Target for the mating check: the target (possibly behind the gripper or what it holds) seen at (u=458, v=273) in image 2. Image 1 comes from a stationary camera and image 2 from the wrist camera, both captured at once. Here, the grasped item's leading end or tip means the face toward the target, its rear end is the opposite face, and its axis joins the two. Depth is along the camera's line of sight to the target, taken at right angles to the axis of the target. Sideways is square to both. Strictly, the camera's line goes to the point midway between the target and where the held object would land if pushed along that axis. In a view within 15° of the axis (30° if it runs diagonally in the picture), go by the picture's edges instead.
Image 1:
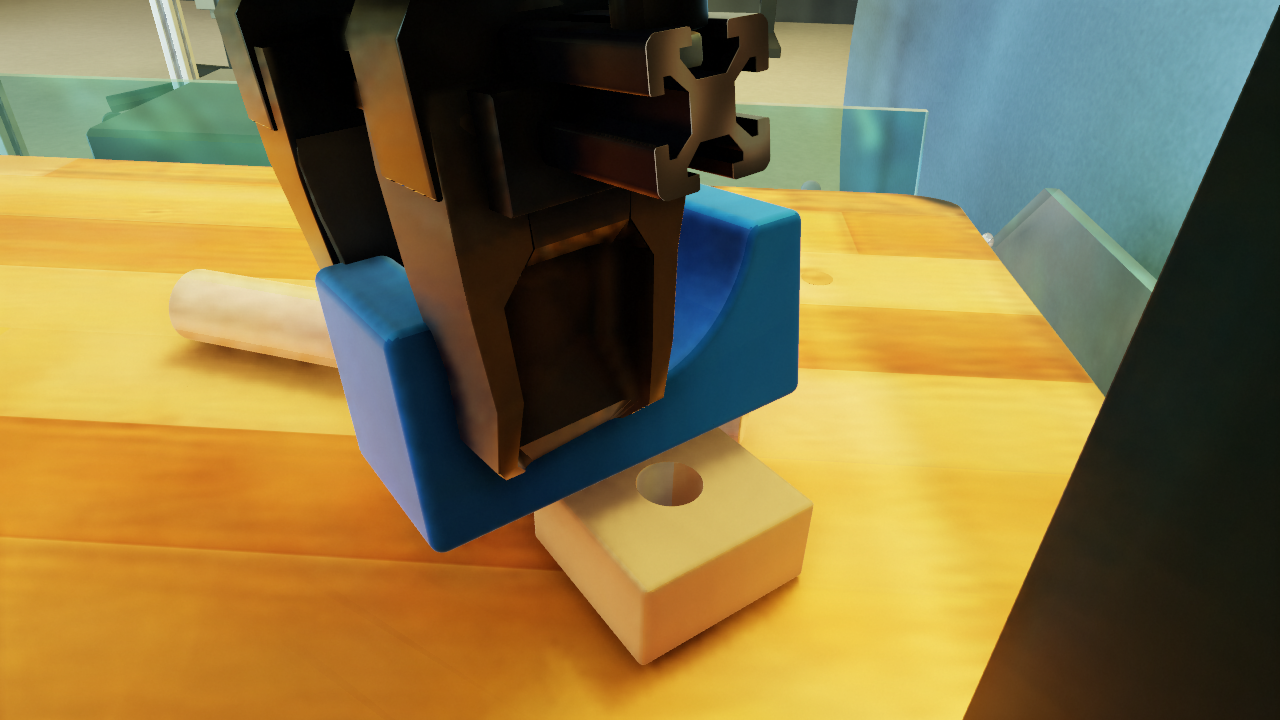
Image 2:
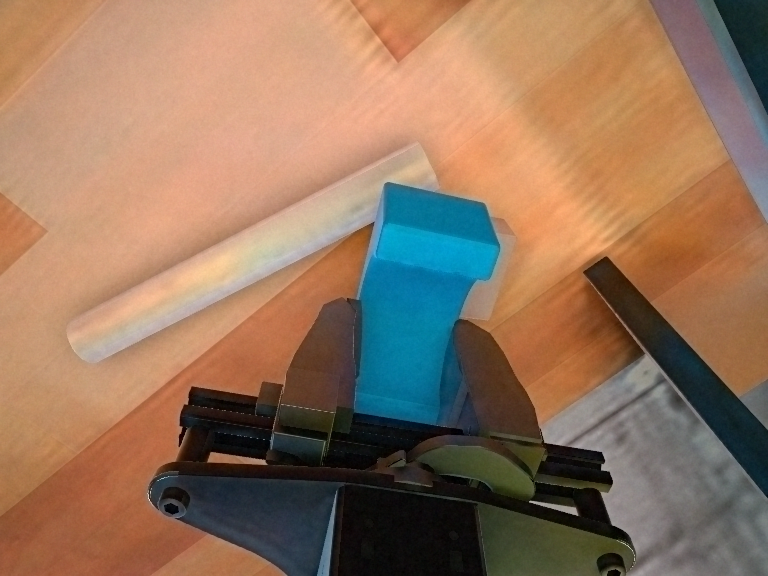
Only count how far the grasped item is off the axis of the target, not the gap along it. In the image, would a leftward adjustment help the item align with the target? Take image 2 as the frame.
No

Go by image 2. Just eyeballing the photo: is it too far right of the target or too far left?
It's too far left.

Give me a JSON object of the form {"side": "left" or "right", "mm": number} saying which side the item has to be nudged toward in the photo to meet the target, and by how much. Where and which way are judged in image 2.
{"side": "right", "mm": 15}

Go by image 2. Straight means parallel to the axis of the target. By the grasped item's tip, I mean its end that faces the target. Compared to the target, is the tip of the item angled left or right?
Right.
